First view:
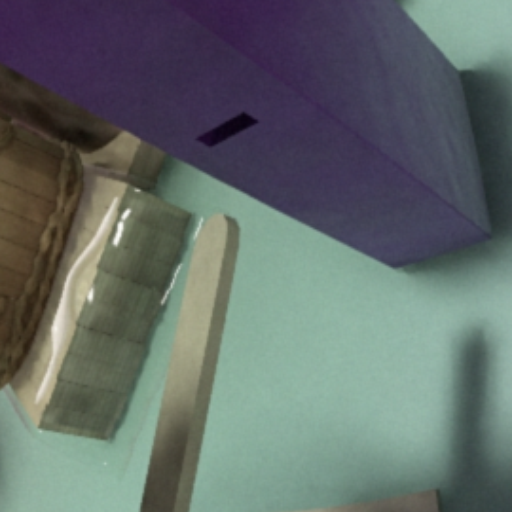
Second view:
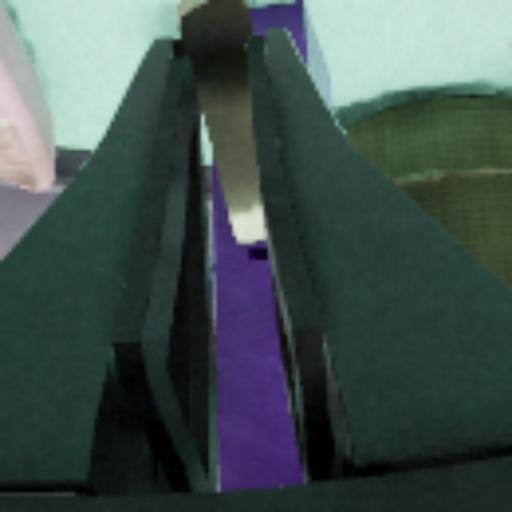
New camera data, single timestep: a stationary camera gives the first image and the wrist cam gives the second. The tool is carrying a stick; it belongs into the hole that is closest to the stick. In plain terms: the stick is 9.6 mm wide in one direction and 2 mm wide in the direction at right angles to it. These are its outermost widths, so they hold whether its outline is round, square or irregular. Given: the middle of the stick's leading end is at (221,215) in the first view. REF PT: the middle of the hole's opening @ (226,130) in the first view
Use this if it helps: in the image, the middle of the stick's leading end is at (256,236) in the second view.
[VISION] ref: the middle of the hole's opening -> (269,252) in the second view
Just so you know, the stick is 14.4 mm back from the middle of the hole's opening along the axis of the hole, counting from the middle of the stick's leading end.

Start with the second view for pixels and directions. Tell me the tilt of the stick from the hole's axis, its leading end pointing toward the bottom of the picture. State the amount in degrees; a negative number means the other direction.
-0.7
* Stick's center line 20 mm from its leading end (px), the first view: (193,356)
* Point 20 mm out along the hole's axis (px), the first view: (217,252)
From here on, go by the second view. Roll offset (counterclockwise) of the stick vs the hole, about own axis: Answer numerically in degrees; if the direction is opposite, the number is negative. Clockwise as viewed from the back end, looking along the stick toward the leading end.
12.6
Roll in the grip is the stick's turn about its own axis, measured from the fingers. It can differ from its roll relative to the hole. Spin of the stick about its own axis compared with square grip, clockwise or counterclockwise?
Counterclockwise
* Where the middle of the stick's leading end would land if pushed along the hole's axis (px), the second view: (269,252)
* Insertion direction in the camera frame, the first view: [0.04, -0.83, 0.56]
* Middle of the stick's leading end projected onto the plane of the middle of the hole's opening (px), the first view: (227,130)
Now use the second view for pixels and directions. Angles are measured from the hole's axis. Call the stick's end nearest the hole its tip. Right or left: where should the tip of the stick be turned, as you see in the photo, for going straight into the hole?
right
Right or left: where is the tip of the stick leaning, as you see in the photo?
left
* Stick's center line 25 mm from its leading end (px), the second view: (250,203)
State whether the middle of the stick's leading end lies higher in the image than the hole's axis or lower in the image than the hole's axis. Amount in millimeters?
0.1 mm higher
